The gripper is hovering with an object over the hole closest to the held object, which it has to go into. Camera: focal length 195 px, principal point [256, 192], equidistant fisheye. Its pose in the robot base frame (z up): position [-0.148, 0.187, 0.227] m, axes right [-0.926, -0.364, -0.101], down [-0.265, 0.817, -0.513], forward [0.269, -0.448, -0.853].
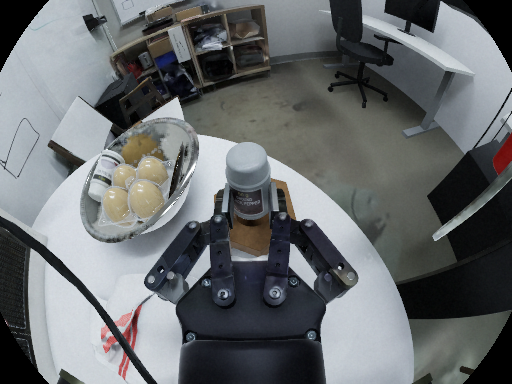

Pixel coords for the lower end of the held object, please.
[251, 200]
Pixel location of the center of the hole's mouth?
[252, 207]
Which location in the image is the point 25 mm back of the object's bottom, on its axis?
[250, 187]
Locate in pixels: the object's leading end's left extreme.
[230, 205]
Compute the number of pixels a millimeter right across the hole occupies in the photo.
0.9
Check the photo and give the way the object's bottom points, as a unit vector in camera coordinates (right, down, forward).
[0.04, 0.54, 0.84]
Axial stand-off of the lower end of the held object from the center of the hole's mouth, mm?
14.7 mm
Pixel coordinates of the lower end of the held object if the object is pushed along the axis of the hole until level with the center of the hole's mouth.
[253, 207]
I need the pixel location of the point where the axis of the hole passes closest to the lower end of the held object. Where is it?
[251, 200]
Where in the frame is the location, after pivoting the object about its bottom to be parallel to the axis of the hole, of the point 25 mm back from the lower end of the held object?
[248, 187]
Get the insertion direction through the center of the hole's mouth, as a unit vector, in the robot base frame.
[0.00, 0.00, -1.00]
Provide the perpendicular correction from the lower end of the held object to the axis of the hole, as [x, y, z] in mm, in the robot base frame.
[0.6, 0.5, 0.0]
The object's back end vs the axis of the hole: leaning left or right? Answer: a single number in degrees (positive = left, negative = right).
-4
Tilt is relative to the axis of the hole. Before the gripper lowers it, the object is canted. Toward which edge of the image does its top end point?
Right
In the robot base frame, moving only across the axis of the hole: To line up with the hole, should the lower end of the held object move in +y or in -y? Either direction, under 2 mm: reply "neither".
neither
